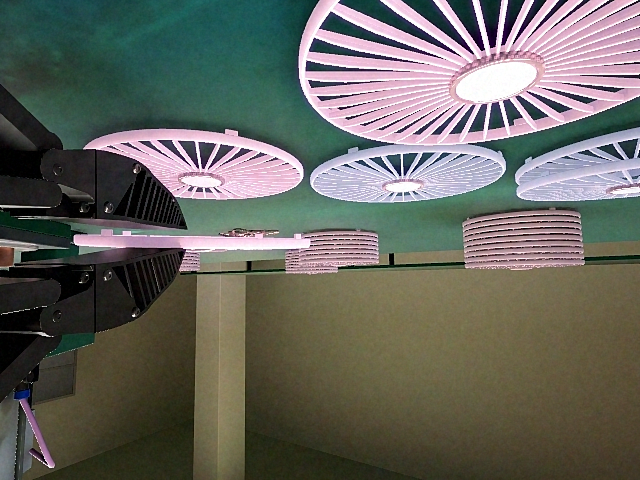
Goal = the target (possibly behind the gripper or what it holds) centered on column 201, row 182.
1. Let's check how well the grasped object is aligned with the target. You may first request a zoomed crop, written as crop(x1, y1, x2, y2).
crop(40, 70, 300, 330)
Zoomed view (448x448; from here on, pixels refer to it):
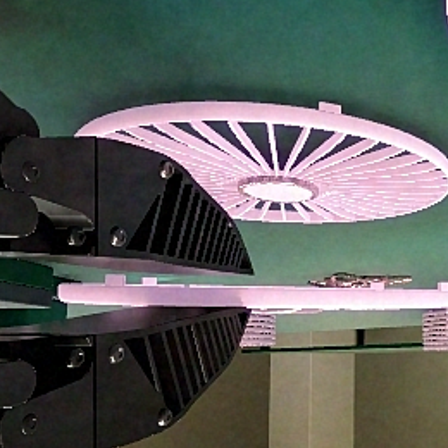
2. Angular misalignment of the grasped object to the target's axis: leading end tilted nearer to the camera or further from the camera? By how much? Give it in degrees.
nearer, 7°
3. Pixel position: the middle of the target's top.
(278, 194)
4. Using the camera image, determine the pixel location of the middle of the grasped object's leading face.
(280, 279)
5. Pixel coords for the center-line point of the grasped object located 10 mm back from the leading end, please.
(280, 305)
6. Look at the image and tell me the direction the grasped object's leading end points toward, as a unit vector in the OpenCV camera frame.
[0.02, -1.00, -0.01]
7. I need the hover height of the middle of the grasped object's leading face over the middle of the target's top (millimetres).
36.3 mm
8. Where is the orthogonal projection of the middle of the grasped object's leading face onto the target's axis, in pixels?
(276, 283)
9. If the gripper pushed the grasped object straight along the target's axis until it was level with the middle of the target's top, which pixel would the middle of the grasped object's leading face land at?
(282, 186)
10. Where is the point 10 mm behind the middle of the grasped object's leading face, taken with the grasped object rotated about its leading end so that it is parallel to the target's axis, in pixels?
(280, 305)
